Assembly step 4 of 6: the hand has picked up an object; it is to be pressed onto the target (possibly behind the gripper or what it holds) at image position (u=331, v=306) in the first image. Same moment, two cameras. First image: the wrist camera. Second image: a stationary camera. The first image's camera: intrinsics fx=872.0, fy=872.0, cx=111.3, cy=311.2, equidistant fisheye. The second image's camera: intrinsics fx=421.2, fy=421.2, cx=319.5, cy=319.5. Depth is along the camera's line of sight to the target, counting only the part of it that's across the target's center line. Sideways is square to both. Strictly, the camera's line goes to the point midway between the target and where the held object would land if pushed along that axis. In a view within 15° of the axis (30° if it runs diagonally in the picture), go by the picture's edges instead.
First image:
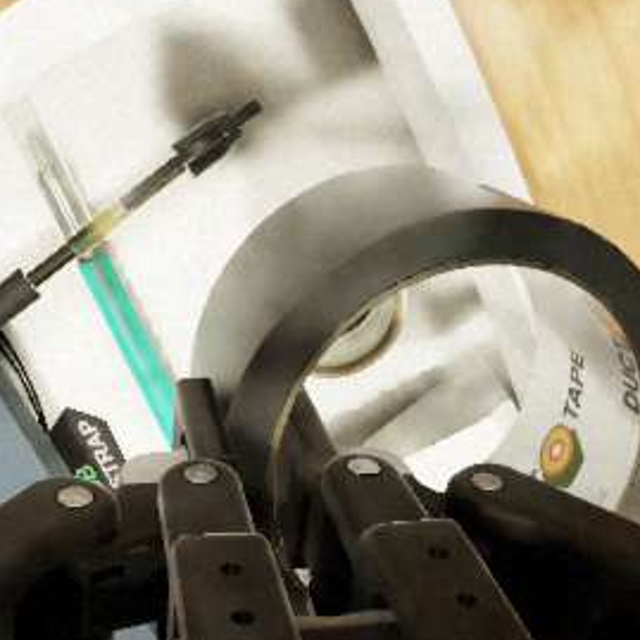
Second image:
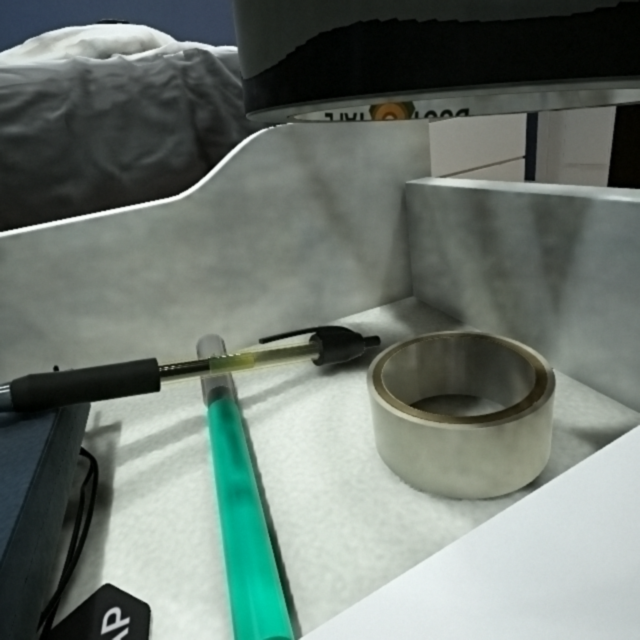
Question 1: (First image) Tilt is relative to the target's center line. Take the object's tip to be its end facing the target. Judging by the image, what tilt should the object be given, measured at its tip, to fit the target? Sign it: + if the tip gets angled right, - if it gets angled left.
6°
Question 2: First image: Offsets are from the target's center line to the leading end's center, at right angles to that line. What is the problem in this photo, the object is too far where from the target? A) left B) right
B
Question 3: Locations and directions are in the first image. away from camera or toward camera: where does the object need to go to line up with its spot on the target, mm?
away from camera, 3.6 mm
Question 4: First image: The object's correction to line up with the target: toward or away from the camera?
Away
